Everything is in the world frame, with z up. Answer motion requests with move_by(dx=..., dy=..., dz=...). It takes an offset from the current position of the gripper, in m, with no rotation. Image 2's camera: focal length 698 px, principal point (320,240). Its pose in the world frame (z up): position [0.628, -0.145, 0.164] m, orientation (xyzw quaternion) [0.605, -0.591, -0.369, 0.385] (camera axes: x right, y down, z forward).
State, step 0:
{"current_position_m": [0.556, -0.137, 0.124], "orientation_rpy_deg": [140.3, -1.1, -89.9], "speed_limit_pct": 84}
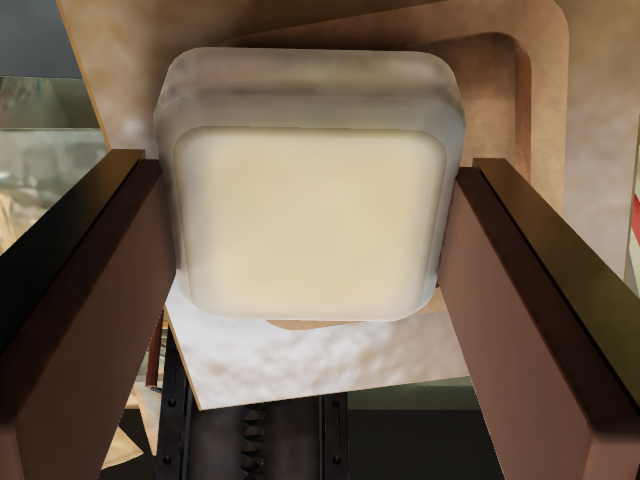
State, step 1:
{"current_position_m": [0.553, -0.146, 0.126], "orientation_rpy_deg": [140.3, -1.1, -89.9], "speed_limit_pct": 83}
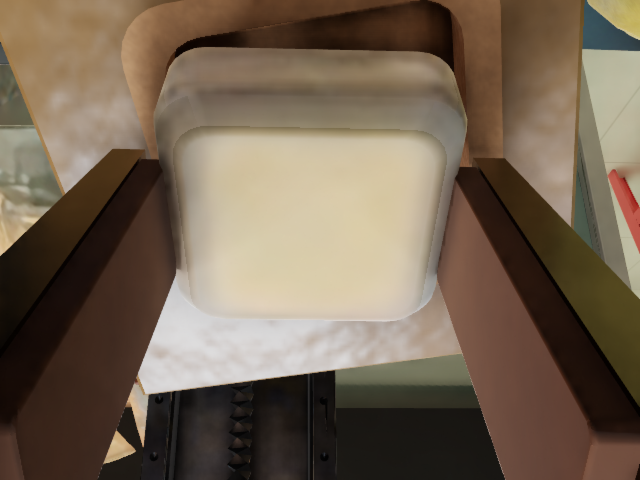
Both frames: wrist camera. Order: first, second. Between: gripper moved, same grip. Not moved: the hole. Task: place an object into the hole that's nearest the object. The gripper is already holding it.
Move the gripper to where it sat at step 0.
move_by(dx=0.003, dy=0.009, dz=-0.002)

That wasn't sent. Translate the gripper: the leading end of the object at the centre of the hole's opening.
move_by(dx=-0.002, dy=-0.003, dz=-0.003)
